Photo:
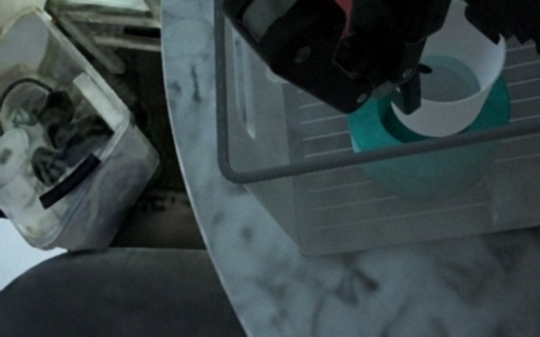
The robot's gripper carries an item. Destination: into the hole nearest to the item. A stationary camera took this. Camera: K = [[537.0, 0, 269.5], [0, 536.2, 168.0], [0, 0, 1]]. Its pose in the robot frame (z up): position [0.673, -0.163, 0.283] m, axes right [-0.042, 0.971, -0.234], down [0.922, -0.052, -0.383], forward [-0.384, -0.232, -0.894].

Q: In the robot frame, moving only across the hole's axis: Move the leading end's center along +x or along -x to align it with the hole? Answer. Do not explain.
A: +x
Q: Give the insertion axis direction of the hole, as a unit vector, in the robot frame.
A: [0.00, 0.00, -1.00]
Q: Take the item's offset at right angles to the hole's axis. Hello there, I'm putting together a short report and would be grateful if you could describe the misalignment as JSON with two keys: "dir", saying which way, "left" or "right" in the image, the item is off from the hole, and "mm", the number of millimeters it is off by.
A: {"dir": "right", "mm": 4.7}
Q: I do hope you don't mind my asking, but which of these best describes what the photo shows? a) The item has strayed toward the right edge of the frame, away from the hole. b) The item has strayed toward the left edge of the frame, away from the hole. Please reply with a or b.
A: a
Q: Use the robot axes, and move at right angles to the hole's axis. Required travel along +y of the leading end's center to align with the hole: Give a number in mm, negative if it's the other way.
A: -5.2
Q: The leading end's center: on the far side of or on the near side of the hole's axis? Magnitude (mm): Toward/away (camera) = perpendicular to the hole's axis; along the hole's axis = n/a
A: far side, 3.9 mm
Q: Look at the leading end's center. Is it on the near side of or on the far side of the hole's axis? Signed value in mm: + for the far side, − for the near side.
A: 3.9
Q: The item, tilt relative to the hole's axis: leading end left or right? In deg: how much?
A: left, 2°
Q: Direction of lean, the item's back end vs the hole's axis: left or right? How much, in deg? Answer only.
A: right, 2°
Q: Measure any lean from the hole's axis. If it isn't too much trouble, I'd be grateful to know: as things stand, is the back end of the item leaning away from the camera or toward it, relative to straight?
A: Toward
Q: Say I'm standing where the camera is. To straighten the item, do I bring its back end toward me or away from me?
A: Away
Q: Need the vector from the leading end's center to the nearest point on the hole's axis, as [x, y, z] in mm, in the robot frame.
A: [3.3, -5.2, 0.0]
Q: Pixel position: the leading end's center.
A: (436, 95)
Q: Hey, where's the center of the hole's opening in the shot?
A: (425, 104)
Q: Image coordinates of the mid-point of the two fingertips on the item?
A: (443, 64)
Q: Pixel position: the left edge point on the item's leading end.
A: (390, 93)
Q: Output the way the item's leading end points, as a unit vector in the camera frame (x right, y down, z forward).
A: [0.22, 0.24, 0.95]
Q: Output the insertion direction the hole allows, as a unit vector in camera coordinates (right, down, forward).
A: [0.23, 0.38, 0.89]
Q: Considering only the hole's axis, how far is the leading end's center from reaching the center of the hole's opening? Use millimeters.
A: 3.3 mm
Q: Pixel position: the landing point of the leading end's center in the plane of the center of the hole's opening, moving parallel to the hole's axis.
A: (435, 98)
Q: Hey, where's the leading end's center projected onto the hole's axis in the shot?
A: (425, 101)
